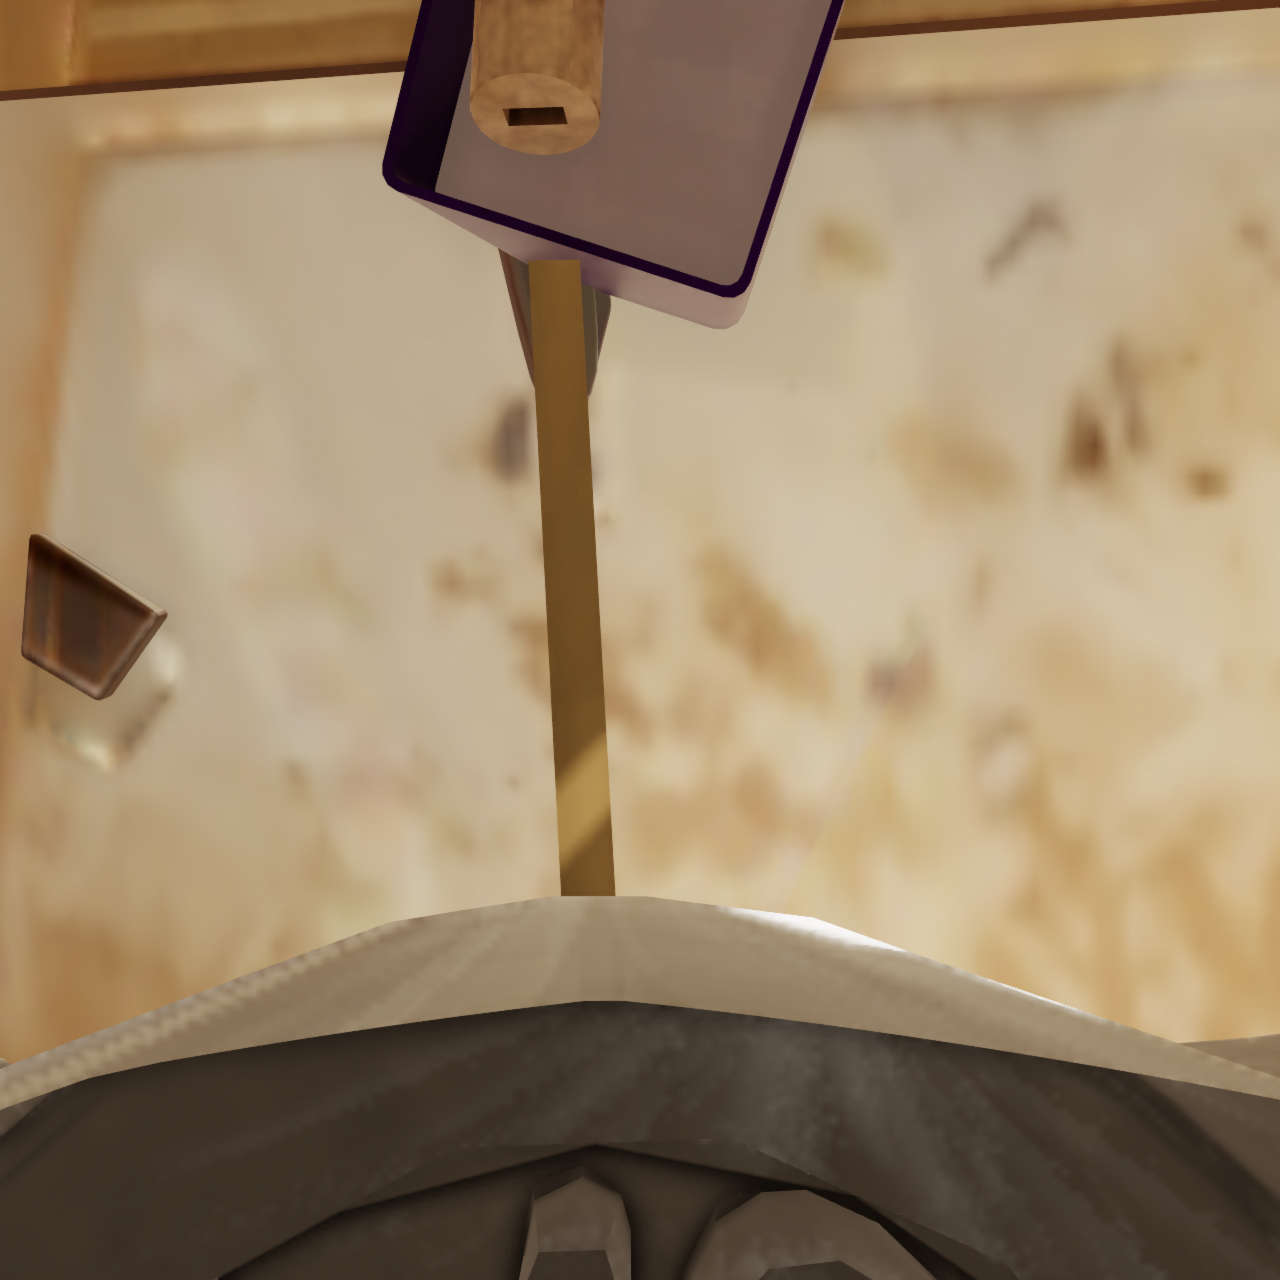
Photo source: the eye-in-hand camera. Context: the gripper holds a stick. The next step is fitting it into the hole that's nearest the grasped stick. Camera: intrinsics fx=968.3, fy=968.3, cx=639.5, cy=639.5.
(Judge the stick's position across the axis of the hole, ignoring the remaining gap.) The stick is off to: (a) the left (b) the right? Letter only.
b
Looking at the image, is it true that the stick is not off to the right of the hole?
No
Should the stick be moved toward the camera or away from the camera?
toward the camera
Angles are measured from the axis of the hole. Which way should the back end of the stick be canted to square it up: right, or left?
It should be canted left.
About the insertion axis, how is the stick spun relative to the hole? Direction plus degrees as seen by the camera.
CW 10°
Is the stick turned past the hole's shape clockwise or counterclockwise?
clockwise
